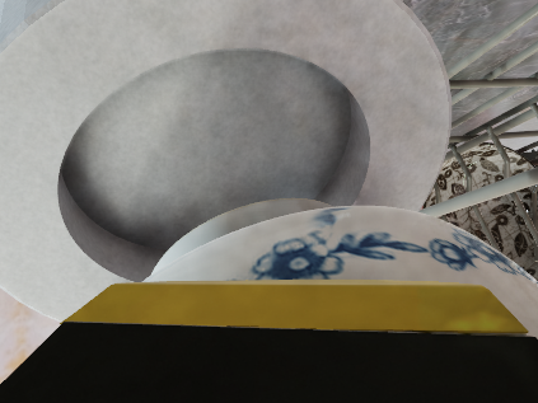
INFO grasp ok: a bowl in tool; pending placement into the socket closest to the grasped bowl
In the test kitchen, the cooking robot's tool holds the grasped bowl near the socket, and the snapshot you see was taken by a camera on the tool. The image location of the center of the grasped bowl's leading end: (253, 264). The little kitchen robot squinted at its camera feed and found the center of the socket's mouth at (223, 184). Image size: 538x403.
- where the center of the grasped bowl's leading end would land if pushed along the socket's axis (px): (247, 243)
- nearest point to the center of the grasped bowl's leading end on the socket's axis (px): (229, 204)

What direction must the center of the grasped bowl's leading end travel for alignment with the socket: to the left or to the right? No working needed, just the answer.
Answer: left

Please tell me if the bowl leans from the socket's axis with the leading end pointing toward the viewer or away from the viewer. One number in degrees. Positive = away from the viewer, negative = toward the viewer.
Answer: -9

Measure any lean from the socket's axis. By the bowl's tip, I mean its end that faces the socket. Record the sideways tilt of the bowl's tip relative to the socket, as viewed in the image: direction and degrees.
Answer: Left, 3°

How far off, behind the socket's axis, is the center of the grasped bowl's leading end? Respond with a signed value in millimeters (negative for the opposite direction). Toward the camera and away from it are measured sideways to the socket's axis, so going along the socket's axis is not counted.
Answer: +21

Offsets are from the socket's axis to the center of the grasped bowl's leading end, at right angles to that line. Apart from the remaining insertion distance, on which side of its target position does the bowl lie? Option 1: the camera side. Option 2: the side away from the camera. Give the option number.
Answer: 2
